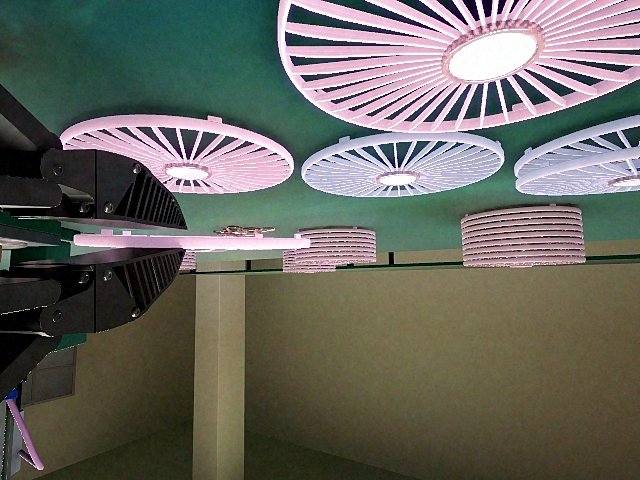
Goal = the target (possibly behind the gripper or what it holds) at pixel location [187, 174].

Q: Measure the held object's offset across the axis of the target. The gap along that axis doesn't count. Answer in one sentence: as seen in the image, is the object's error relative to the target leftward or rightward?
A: Its error is rightward.

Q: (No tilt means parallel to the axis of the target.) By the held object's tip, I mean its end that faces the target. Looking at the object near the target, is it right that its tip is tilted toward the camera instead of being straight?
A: Yes

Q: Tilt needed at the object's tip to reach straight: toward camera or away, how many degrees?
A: Away, 7°

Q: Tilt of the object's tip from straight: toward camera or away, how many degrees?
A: Toward, 7°
